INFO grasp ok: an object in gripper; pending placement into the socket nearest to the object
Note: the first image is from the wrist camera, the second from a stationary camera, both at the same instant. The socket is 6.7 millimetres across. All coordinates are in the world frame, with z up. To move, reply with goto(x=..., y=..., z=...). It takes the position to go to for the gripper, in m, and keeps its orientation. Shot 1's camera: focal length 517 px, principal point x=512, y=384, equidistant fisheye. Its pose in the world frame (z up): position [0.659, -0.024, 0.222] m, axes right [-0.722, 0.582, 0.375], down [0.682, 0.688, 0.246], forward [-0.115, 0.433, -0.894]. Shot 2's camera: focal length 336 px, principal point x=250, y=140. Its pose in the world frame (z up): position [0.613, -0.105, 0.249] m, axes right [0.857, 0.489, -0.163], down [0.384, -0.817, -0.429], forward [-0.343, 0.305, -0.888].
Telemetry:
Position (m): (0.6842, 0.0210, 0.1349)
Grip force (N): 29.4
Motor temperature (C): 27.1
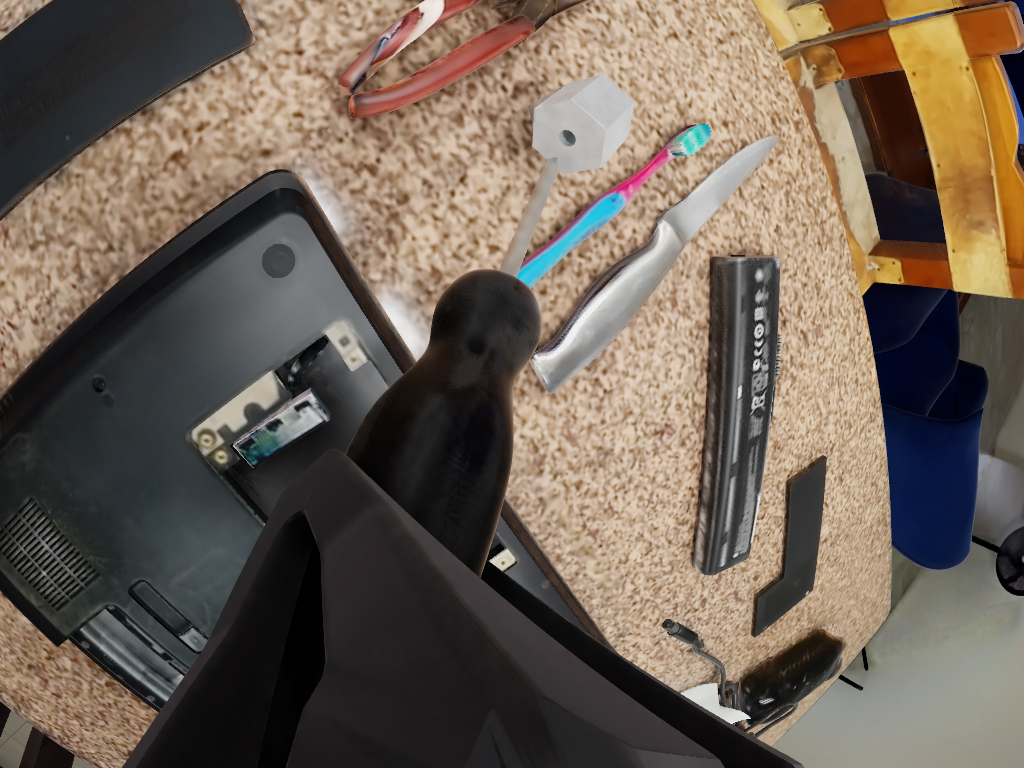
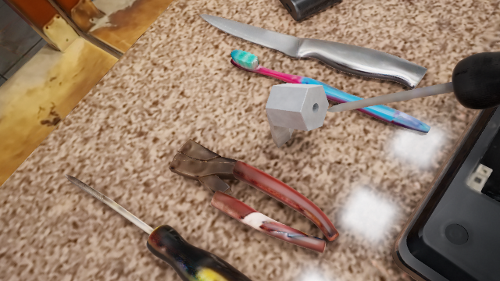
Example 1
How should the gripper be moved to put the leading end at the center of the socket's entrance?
goto(x=0.6774, y=0.0172, z=0.1386)
